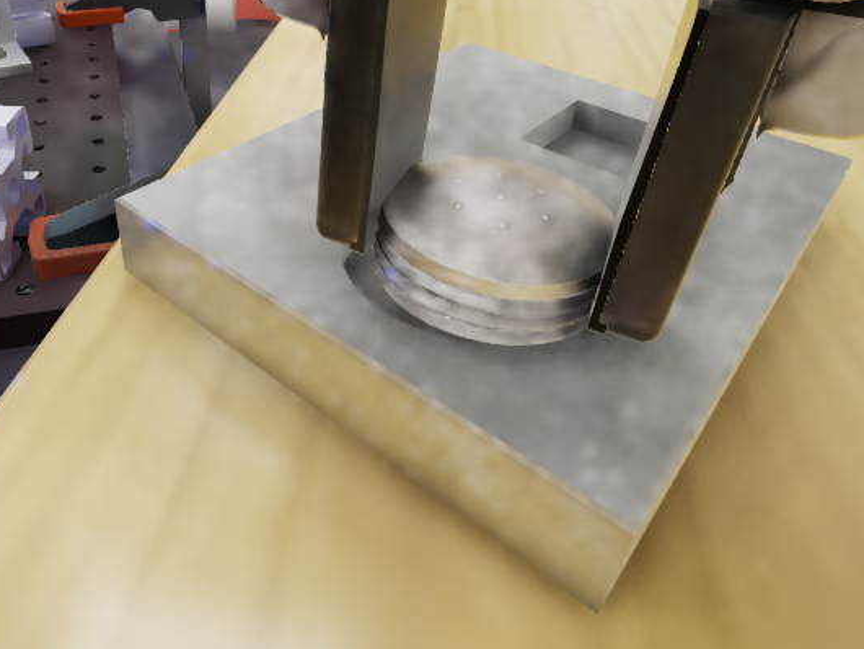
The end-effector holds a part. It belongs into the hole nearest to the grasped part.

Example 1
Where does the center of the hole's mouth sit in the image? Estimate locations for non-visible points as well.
[465, 254]
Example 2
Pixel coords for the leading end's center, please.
[486, 265]
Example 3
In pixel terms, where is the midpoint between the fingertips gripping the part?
[486, 256]
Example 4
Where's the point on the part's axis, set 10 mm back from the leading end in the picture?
[500, 201]
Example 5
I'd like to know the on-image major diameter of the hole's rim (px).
257 px
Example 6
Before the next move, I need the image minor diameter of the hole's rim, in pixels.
146 px
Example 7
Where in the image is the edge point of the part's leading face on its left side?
[373, 241]
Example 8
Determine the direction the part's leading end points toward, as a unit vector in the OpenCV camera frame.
[-0.05, 0.83, 0.56]
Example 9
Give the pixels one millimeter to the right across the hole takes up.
7.1
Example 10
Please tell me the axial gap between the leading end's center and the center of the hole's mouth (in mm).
4 mm
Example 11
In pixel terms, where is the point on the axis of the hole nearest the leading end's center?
[469, 232]
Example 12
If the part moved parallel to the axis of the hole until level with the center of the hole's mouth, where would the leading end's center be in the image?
[481, 288]
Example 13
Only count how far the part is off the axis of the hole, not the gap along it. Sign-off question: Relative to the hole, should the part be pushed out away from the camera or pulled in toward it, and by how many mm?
Out away from the camera, 7 mm
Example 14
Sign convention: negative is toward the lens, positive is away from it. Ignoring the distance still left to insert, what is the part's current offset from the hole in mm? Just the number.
-7
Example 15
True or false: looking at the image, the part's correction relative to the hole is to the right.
False
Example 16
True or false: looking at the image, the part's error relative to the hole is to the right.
True
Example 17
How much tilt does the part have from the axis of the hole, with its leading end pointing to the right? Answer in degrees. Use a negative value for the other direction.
-0.7
